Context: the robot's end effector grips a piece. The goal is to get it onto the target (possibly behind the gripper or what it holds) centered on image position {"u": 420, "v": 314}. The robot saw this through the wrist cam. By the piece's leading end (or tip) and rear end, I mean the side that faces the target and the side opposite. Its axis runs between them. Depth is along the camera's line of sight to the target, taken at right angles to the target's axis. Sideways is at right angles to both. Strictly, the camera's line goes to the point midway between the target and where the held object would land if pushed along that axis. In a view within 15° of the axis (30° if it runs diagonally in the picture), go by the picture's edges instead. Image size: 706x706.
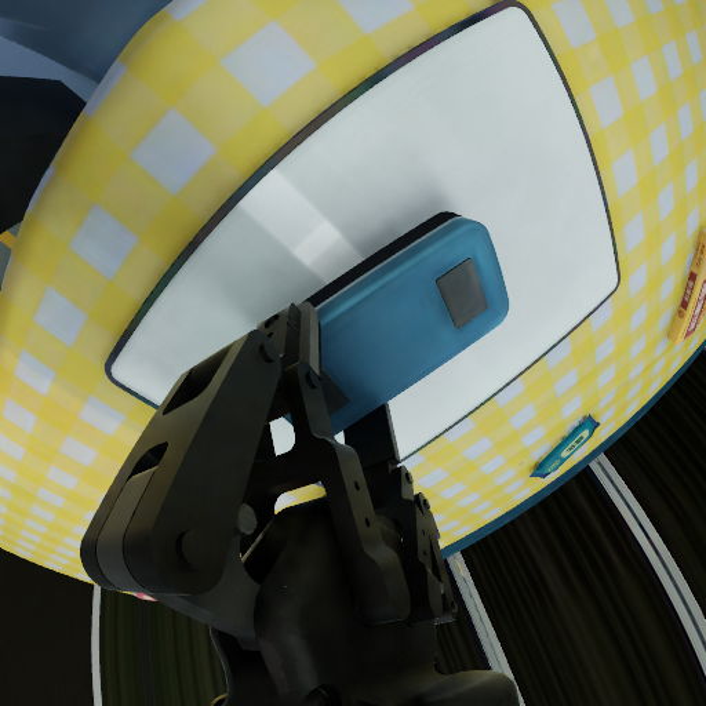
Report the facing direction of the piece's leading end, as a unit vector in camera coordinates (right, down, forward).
[-0.29, -0.53, 0.79]
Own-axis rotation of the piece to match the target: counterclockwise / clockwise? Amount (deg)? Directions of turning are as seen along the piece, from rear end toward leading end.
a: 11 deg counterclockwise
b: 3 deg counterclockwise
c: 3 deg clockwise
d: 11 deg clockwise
a
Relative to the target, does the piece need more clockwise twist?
No.
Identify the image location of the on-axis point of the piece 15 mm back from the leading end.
[387, 333]
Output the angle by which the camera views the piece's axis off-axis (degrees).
35
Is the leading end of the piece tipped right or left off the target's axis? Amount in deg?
5 deg left
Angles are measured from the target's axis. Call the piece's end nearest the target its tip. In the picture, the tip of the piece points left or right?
left
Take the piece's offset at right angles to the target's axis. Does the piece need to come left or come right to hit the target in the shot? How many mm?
Right, 19.7 mm
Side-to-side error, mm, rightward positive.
-19.7 mm
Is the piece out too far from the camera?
No
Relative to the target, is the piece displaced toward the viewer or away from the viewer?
Toward the viewer
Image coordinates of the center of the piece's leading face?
[375, 317]
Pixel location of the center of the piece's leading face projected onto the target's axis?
[438, 339]
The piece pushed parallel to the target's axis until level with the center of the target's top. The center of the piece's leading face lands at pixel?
[361, 293]
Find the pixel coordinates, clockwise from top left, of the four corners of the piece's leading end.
[237, 347], [453, 203], [486, 295], [308, 415]
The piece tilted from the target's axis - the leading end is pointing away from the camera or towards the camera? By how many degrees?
1 deg away
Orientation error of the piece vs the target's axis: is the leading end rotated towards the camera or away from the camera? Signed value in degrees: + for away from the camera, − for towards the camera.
1
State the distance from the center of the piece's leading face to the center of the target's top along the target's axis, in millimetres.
24.5
